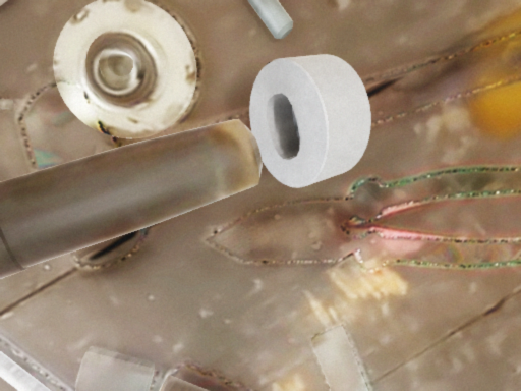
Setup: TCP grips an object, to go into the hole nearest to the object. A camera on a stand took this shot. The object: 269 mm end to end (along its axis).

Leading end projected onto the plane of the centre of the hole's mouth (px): [291, 141]
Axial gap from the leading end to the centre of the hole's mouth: 15.5 mm
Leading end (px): [253, 151]
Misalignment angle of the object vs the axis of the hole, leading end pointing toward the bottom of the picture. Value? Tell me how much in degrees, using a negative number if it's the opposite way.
-2
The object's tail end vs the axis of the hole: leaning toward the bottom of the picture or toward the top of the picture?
Down
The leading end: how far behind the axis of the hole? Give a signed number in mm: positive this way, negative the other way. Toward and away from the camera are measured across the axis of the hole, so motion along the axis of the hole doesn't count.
-3.7
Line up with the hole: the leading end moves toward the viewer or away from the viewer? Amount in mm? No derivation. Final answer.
3.7 mm away
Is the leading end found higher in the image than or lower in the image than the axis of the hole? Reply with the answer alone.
Lower
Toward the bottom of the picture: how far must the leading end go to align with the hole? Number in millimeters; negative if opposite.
-5.3
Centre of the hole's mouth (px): [282, 127]
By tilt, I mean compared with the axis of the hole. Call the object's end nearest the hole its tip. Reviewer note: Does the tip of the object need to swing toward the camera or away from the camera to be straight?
The tip needs to swing 4° away from the camera.
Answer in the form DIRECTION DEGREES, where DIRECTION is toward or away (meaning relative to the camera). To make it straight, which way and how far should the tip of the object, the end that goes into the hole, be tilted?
away 4
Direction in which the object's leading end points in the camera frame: [0.86, -0.31, 0.40]
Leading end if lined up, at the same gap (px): [243, 136]
